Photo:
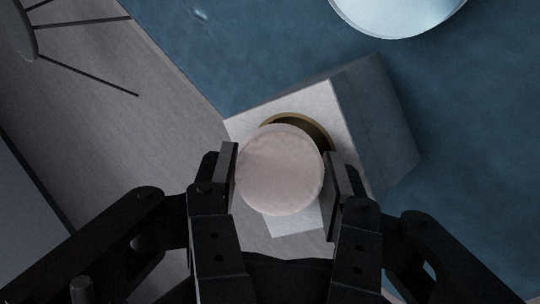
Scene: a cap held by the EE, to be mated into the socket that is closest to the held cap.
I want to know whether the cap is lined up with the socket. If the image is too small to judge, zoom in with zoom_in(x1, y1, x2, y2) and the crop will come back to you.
zoom_in(210, 100, 360, 250)
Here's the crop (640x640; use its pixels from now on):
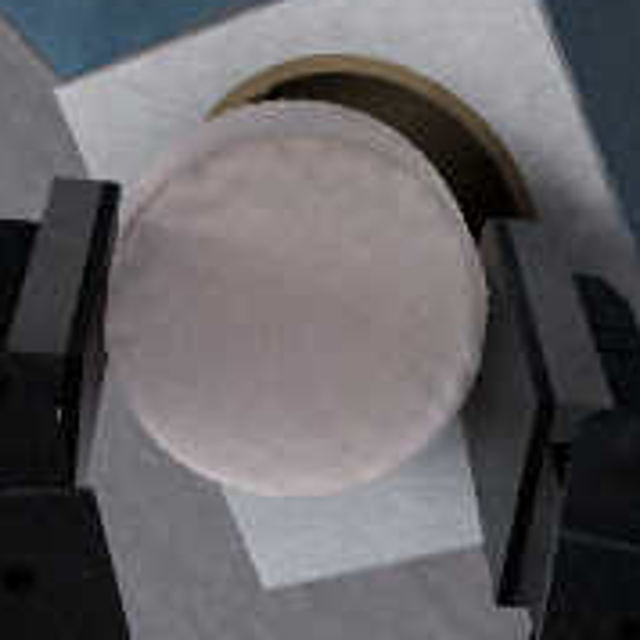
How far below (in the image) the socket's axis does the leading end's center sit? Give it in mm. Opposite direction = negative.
0.6
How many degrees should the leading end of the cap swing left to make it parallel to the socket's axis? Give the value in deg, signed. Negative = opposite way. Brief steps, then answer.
Leading end at [291, 272]
10 mm back along its center line: [293, 302]
If it were straight, that would be at [256, 303]
The difference has a component of 35.1 px right
At about 9.08 px/mm, that's 35.1 / 9.08 = 3.9 mm
Its rear end leans asin(3.9 / 10) = 23° that way, so its leading end points left
So: -23
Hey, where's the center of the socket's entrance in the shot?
[349, 246]
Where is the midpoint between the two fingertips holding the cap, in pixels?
[294, 306]
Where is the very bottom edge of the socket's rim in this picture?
[346, 409]
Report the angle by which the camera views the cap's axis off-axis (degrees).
18
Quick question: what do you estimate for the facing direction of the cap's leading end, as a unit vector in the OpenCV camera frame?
[-0.01, -0.27, 0.96]
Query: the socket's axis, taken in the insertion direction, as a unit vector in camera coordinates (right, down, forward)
[0.38, -0.29, 0.88]
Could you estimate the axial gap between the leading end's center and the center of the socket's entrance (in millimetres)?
9.2
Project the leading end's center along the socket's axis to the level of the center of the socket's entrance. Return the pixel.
[320, 247]
